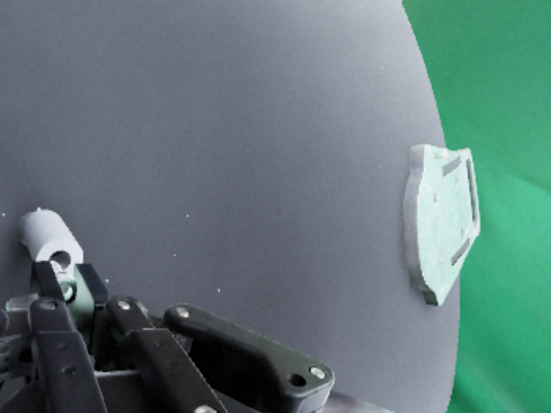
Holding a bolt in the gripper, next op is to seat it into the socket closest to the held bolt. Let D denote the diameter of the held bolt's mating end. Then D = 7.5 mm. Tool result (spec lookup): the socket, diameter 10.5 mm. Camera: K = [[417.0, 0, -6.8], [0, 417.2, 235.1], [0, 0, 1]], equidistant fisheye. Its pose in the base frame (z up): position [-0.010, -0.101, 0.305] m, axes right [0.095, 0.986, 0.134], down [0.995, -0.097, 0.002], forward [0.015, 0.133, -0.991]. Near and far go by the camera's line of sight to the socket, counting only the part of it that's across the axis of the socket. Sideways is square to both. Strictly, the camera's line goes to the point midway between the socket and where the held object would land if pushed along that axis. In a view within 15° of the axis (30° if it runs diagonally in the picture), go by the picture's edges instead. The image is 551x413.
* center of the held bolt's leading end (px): (51, 268)
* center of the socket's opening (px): (60, 260)
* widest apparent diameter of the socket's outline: 24 px
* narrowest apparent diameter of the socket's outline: 20 px
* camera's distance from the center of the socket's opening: 18.7 cm
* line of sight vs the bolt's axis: 26.7°
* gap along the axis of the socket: 3.3 mm
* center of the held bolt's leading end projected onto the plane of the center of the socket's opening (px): (49, 265)
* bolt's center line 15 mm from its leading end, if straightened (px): (59, 285)
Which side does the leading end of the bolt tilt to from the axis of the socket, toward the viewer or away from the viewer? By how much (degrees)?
4.6° away
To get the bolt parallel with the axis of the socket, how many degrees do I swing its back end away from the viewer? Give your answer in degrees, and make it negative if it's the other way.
4.6
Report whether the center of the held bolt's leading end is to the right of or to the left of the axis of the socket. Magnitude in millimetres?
4.9 mm left
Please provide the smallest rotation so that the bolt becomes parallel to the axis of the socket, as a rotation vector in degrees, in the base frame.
[-1, 5, 1]
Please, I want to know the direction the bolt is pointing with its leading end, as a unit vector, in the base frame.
[-0.32, 0.07, -0.95]
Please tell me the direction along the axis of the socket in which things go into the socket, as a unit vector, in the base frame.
[-0.39, 0.06, -0.92]
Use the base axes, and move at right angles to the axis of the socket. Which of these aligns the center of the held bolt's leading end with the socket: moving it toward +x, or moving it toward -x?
-x
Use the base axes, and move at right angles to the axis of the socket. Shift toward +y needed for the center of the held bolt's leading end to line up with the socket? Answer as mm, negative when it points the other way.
4.6
